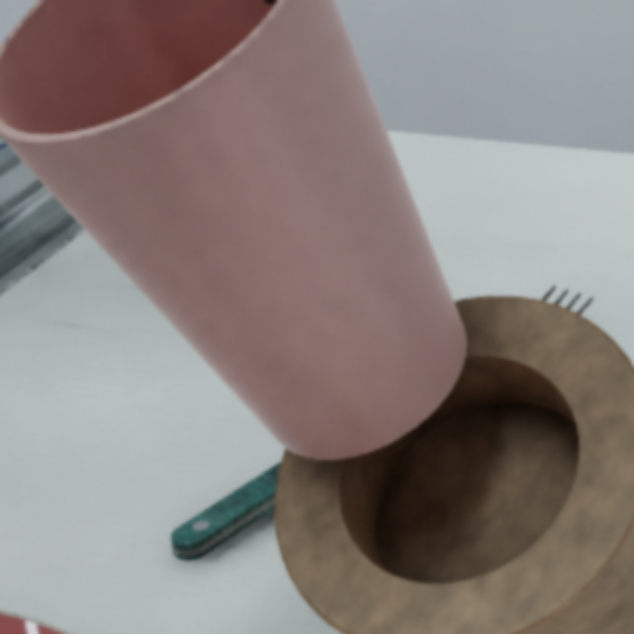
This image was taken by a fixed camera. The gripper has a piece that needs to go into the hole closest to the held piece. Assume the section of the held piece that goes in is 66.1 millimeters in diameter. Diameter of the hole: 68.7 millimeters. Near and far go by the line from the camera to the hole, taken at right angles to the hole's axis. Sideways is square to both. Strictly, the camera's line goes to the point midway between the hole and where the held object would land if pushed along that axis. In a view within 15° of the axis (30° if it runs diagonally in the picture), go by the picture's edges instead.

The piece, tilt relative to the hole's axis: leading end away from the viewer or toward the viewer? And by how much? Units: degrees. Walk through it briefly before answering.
Leading end at (368, 379)
50 mm back along its center line: (287, 250)
If it were straight, that would be at (292, 283)
The difference has a component of 32.8 px away from the viewer
At about 2.85 px/mm, that's 32.8 / 2.85 = 11.5 mm
Its rear end leans asin(11.5 / 50) = 13° that way, so its leading end points toward the viewer
=> toward, 13°
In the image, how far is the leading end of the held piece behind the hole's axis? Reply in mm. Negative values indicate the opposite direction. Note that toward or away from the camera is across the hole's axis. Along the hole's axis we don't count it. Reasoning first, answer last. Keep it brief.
Leading end at (368, 379), hole at (456, 466)
Gap along the axis ≈ 7.5 mm
Pushed straight in, it lands at (378, 392)
Its miss has a component of 106.3 px away from the viewer
Scale that way ≈ 2.91 px/mm
Offset = 106.3 / 2.91 = 36.5 mm
=> 36.5
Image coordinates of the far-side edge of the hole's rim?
(394, 387)
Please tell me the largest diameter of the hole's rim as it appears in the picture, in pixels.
255 px
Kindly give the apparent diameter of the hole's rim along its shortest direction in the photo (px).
209 px
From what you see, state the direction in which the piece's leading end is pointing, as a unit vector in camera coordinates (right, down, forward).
[0.42, 0.64, 0.64]
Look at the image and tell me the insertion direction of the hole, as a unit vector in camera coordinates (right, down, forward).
[0.38, 0.46, 0.80]
